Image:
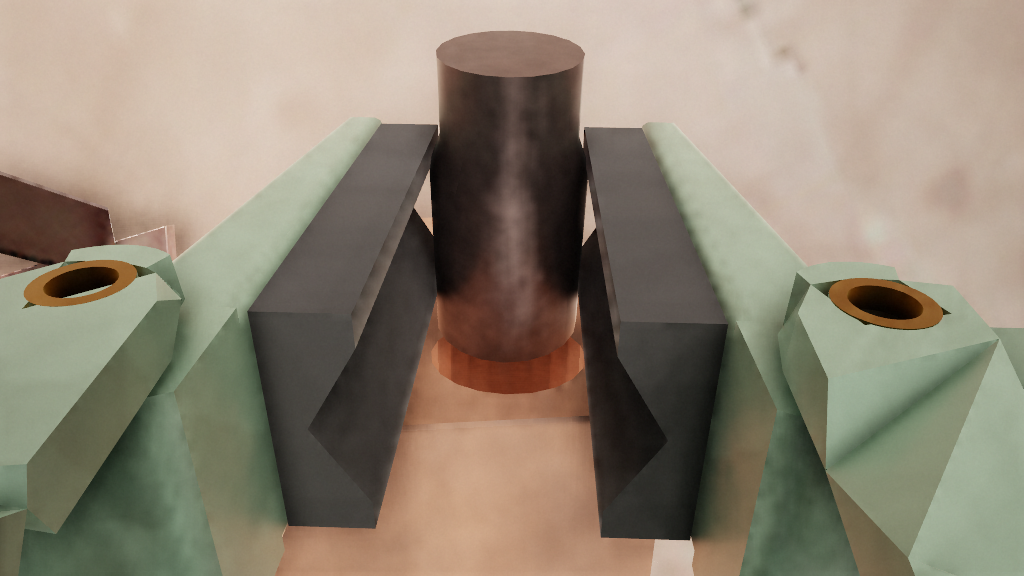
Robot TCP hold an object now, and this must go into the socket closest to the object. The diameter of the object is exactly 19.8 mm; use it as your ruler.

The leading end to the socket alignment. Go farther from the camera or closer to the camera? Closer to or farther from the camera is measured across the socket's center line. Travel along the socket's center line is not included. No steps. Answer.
closer

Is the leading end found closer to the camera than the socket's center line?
no

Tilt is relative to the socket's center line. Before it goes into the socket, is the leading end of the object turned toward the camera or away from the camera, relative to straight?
away

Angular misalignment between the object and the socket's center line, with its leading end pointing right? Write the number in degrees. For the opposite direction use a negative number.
0.4

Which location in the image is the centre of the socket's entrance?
(508, 353)

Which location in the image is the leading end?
(506, 316)

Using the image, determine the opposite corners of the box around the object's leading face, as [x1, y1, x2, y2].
[437, 277, 576, 362]

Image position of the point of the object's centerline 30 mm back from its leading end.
(509, 118)

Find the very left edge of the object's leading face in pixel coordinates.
(437, 315)

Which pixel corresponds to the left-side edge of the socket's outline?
(431, 351)

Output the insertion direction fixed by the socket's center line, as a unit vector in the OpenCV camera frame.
[-0.02, 0.92, 0.39]

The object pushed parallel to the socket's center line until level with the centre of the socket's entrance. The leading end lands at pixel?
(506, 335)

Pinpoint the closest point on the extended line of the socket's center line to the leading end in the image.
(508, 334)

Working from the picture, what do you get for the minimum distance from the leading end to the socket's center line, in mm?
5.7 mm
